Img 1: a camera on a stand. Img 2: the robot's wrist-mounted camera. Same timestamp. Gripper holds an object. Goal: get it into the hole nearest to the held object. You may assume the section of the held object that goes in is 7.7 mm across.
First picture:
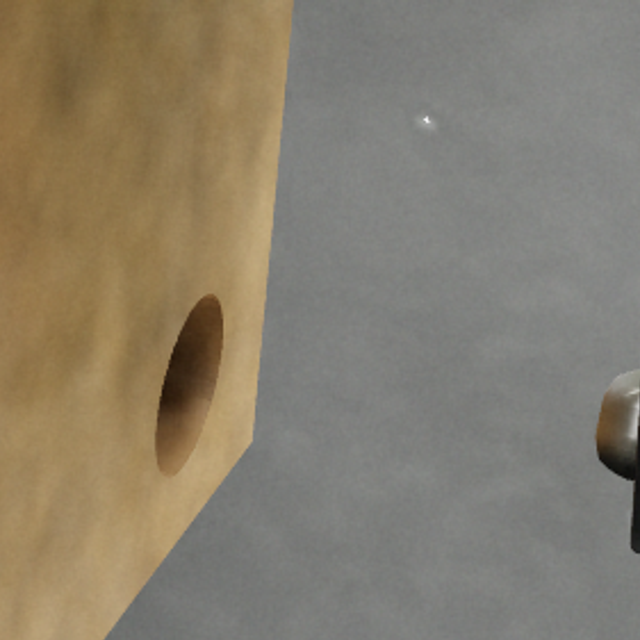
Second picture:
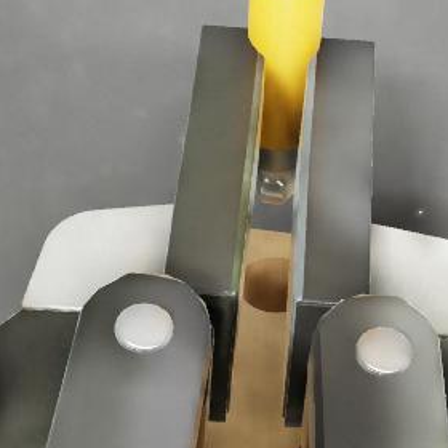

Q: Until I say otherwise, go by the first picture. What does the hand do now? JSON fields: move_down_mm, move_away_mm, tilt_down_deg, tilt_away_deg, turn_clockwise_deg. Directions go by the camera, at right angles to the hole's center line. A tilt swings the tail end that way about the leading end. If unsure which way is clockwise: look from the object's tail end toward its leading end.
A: {"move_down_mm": 3.5, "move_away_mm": 1.7, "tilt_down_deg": 2, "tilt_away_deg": 2, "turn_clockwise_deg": 0}

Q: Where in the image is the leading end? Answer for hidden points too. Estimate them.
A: [606, 417]

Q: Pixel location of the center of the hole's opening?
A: [189, 386]

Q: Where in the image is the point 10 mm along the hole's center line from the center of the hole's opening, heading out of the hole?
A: [376, 433]

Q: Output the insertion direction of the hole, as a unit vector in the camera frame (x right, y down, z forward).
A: [-0.94, -0.26, 0.21]

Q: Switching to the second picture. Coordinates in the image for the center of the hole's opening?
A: [275, 284]

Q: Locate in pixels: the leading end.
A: [274, 192]

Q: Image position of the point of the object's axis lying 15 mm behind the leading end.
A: [279, 104]

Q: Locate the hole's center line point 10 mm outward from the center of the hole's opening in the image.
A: [277, 233]

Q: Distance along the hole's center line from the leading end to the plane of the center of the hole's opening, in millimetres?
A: 21.4 mm

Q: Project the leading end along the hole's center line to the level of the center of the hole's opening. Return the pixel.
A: [268, 307]

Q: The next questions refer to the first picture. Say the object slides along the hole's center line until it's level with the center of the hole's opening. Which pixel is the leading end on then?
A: [197, 315]
